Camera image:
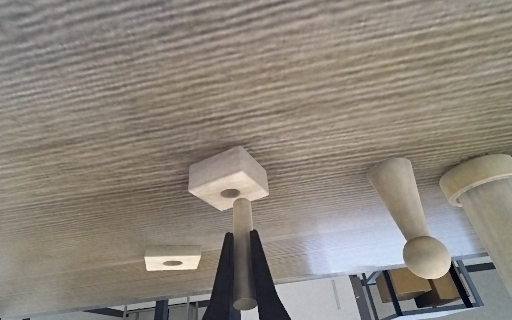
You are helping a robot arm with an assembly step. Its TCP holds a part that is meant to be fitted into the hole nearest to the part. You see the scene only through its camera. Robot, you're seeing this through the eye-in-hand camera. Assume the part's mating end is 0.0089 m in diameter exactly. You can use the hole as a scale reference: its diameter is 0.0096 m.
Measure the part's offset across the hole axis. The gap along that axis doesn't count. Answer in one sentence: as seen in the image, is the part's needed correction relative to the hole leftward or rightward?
Its needed correction is leftward.
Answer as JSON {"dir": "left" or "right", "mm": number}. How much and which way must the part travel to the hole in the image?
{"dir": "left", "mm": 5}
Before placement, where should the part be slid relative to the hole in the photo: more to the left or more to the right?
It should be slid more to the left.
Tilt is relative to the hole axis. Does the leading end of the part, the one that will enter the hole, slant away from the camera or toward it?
away
